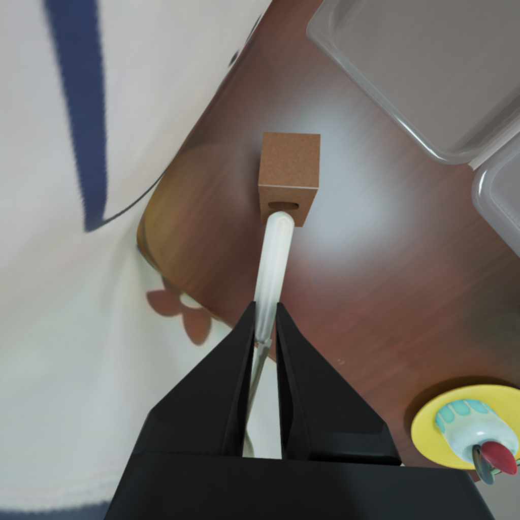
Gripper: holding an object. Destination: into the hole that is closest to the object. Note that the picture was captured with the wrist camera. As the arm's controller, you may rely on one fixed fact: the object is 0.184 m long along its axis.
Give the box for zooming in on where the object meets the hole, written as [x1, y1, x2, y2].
[210, 180, 360, 330]
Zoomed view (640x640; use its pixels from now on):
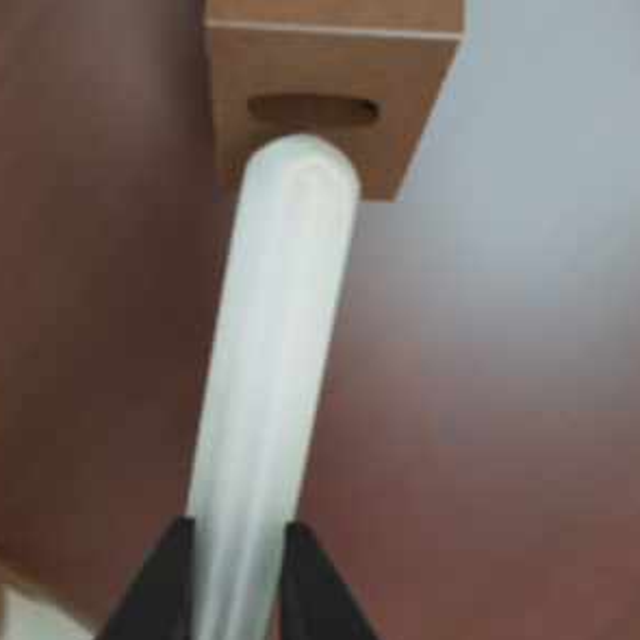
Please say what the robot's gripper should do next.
Tilt the object's rear end 6° right, pivoting on its leading end. Move the object 3 mm farther from the camera. Then push it straight in.
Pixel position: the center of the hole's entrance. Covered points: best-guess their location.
[312, 111]
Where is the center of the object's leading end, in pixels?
[310, 139]
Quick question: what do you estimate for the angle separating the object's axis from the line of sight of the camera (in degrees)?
64°
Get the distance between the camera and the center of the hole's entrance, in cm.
14.5 cm
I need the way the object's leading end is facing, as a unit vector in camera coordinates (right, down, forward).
[0.20, -0.96, 0.21]
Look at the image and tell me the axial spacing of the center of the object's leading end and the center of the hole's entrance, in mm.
6 mm
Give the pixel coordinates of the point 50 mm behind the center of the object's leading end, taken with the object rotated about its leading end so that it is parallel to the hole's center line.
[286, 470]
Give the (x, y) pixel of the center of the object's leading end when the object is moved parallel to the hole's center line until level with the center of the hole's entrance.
[312, 103]
